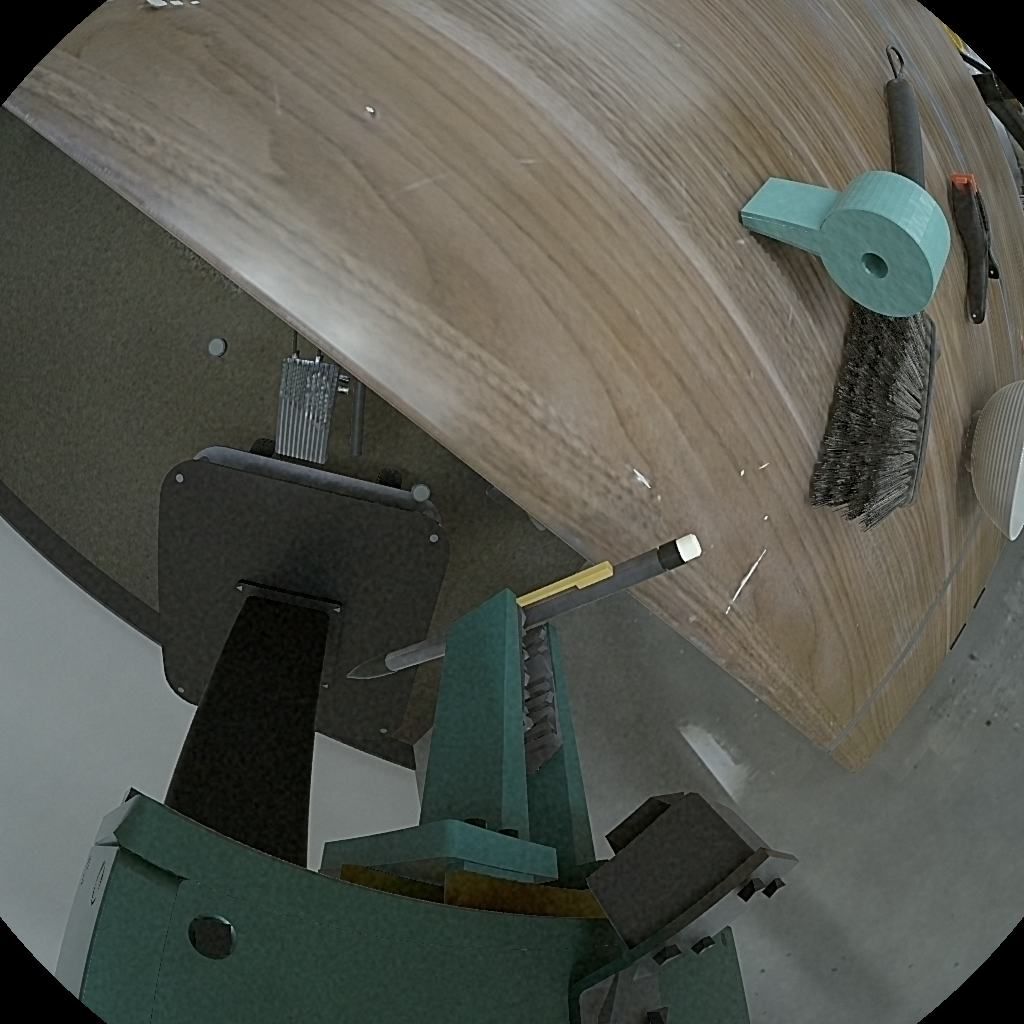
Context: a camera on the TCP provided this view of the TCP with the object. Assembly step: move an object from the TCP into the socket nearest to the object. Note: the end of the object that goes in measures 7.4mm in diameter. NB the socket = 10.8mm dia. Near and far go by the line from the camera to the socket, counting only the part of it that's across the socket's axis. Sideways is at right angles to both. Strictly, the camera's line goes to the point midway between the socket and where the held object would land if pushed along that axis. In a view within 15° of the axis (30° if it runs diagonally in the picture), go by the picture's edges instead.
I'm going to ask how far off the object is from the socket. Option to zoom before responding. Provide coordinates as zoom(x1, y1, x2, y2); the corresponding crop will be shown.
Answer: zoom(394, 70, 1024, 700)
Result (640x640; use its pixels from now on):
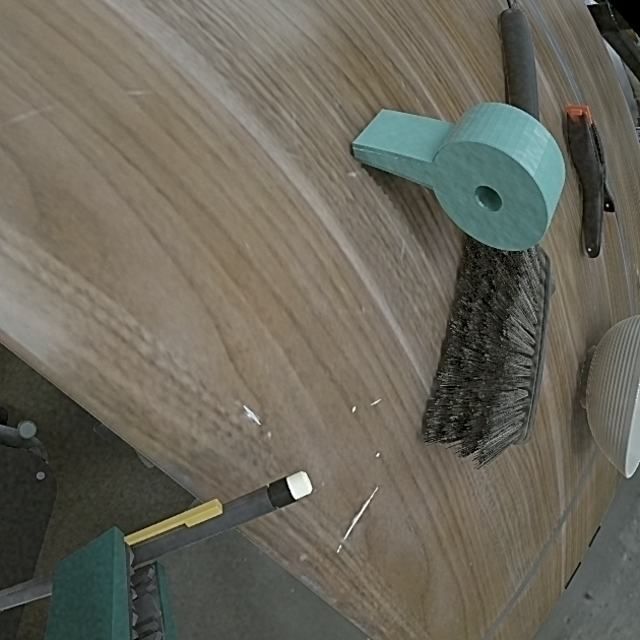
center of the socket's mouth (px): [488, 198]
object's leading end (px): [308, 480]
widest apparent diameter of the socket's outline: 32 px
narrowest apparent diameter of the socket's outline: 21 px
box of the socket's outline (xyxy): [474, 185, 502, 211]
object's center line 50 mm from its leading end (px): [151, 546]
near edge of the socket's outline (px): [493, 189]
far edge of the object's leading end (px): [310, 480]
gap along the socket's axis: 116.9 mm
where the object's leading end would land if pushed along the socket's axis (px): [490, 205]
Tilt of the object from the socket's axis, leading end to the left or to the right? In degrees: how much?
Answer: right, 27°
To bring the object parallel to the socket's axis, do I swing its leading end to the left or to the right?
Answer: left
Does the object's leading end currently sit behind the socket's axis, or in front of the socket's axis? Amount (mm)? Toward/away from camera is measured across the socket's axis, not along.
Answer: behind, 2.1 mm
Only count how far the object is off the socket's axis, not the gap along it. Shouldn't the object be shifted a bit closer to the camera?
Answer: Yes
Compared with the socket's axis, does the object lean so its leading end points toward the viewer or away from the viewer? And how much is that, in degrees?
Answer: toward, 15°
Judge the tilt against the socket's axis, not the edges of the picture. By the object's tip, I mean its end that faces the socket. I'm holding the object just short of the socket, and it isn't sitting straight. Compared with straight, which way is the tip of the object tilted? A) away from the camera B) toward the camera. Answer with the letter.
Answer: B
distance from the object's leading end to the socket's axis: 2.9 mm
